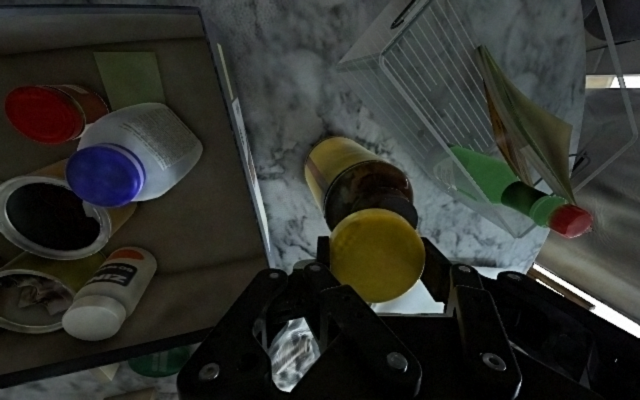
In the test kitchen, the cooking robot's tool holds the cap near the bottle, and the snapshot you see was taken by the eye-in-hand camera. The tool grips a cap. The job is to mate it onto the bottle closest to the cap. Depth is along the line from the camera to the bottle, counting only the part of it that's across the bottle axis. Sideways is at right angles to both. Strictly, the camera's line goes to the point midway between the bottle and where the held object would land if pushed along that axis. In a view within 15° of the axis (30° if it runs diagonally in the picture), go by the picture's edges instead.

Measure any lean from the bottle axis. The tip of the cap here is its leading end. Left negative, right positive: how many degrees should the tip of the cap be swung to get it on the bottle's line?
-6°

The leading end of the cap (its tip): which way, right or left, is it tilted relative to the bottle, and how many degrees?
Right, 6°

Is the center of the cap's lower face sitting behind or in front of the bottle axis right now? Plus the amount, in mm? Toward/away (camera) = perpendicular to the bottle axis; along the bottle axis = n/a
19 mm in front

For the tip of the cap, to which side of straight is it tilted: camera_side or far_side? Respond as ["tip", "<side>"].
["tip", "far_side"]

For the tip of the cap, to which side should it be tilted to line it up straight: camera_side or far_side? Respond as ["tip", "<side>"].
["tip", "camera_side"]
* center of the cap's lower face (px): (371, 251)
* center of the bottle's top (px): (388, 227)
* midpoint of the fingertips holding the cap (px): (369, 247)
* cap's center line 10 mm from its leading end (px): (374, 259)
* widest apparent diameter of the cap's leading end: 92 px
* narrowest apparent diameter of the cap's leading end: 80 px
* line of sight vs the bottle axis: 41 degrees
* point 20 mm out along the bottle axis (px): (401, 242)
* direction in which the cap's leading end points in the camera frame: [0.03, -0.28, 0.96]
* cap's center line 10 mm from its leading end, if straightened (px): (378, 261)
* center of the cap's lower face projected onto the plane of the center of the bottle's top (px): (355, 226)
